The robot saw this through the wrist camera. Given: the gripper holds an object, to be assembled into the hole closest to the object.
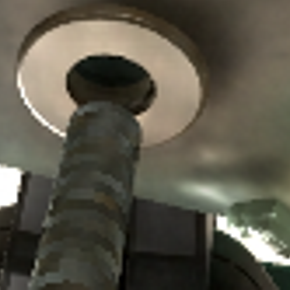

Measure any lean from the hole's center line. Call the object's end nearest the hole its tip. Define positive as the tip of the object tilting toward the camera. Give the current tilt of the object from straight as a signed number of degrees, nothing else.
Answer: -9.8
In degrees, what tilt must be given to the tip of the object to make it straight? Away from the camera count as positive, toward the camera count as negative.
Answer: -9.8°
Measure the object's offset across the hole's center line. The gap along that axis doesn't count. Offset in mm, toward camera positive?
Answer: -2.2 mm
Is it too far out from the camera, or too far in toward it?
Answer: Too far out from the camera, 2.2 mm.
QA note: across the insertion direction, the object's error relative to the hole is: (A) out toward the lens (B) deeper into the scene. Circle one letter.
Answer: B
